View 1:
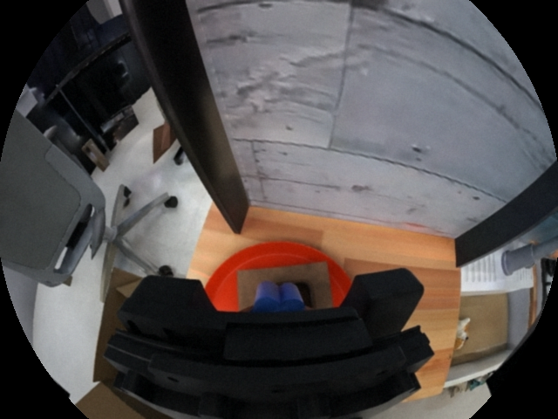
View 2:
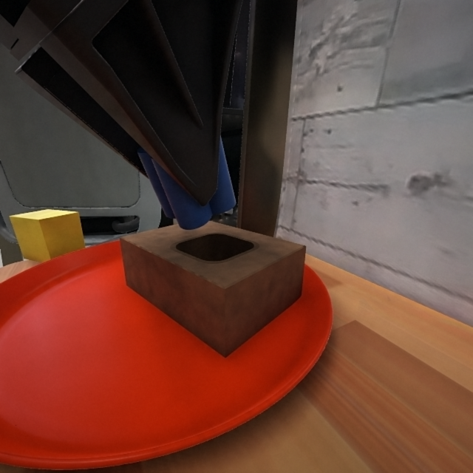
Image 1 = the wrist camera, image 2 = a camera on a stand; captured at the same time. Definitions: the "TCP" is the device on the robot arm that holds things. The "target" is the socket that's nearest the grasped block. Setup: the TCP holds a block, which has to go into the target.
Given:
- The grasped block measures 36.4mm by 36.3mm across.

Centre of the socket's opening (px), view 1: (293, 300)
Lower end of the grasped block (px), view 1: (276, 300)
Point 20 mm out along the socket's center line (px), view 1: (293, 301)
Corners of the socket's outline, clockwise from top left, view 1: (273, 284), (310, 280), (314, 316), (276, 320)
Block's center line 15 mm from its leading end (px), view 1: (277, 307)
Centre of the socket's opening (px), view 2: (215, 245)
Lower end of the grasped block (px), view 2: (200, 207)
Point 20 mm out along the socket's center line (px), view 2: (214, 211)
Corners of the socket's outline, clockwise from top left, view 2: (168, 246), (216, 232), (260, 245), (213, 264)
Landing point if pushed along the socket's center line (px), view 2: (201, 238)
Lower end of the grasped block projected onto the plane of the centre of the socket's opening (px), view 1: (278, 300)

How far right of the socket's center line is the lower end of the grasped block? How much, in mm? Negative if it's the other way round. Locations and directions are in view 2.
-8.1

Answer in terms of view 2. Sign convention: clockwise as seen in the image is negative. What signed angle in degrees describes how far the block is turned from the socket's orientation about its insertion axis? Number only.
-11.4

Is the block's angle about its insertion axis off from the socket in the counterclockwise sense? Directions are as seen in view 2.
No.

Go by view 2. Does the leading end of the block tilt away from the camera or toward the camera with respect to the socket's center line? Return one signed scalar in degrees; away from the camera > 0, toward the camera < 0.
18.1

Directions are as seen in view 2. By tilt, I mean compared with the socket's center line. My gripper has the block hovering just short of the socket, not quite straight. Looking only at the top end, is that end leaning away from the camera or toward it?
Toward the camera.

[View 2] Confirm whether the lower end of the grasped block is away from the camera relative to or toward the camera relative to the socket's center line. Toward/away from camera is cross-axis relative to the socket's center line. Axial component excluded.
Away

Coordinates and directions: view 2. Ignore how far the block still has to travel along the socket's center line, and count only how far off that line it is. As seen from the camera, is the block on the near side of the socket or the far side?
far

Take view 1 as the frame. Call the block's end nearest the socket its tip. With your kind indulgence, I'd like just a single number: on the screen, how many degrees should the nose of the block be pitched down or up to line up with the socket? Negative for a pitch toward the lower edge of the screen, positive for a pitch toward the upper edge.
-21.8°
